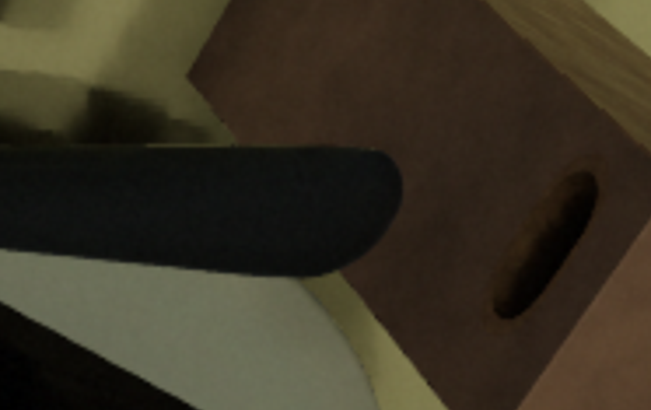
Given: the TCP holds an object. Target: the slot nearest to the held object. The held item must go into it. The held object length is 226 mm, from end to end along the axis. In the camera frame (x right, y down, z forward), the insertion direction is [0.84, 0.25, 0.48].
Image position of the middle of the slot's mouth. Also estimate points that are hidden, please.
[543, 245]
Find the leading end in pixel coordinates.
[392, 216]
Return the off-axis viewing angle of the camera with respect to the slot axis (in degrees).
42°
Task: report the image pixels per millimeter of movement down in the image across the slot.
7.3
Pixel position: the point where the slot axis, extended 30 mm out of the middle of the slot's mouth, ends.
[385, 207]
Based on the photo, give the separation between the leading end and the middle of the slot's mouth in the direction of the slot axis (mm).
25.0 mm
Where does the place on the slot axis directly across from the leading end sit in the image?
[413, 214]
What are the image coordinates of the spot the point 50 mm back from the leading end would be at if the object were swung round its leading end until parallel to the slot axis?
[88, 144]
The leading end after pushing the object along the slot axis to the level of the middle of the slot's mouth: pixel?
[522, 246]
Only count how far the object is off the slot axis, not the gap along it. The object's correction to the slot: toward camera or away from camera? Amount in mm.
Toward camera, 3.6 mm.
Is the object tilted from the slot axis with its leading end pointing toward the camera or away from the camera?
away
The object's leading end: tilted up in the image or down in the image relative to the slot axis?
up
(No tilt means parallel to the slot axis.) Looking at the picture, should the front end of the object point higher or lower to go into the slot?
lower
